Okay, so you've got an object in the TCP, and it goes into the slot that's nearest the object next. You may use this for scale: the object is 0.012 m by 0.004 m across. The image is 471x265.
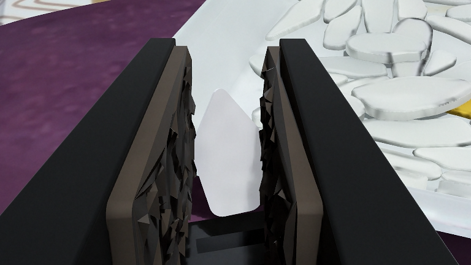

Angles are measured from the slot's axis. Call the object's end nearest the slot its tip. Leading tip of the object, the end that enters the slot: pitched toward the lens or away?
Toward the lens
